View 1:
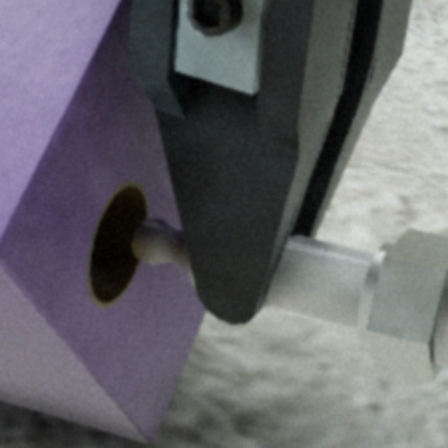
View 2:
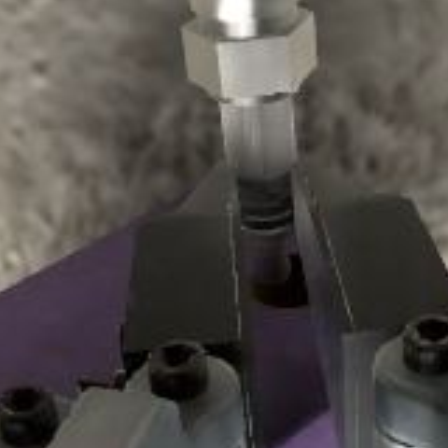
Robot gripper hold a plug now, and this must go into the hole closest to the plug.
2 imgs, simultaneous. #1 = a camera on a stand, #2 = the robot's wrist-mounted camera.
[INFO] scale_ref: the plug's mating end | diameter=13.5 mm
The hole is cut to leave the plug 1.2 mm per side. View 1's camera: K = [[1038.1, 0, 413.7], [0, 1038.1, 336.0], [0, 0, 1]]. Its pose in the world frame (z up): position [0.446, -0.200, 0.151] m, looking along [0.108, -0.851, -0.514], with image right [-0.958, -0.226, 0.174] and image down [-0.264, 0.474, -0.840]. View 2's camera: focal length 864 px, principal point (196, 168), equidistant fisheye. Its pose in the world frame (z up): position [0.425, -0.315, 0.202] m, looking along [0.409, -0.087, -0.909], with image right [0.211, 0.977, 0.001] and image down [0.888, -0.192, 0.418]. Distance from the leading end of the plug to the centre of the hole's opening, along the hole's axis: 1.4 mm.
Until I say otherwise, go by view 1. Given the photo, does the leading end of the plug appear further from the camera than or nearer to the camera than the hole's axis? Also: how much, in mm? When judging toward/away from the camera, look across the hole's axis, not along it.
further, 3.7 mm
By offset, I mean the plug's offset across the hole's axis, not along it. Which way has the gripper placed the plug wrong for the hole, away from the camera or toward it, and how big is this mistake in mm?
Away from the camera, 3.7 mm.
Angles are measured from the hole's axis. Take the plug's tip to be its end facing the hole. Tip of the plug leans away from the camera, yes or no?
Yes
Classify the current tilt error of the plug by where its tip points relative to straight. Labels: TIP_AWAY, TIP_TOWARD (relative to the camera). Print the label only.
TIP_AWAY
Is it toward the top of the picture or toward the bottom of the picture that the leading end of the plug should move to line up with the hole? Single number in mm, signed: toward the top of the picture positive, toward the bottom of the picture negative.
-1.6
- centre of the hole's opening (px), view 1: (119, 244)
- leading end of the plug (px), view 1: (143, 238)
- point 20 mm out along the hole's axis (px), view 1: (261, 283)
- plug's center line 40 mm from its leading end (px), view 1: (420, 304)
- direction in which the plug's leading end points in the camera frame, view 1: [-0.94, -0.23, 0.23]
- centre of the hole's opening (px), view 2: (297, 279)
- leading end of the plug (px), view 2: (272, 275)
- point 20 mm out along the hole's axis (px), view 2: (277, 170)
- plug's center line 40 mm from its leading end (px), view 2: (250, 46)
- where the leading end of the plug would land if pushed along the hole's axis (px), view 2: (273, 282)
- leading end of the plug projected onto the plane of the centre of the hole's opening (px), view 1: (133, 235)
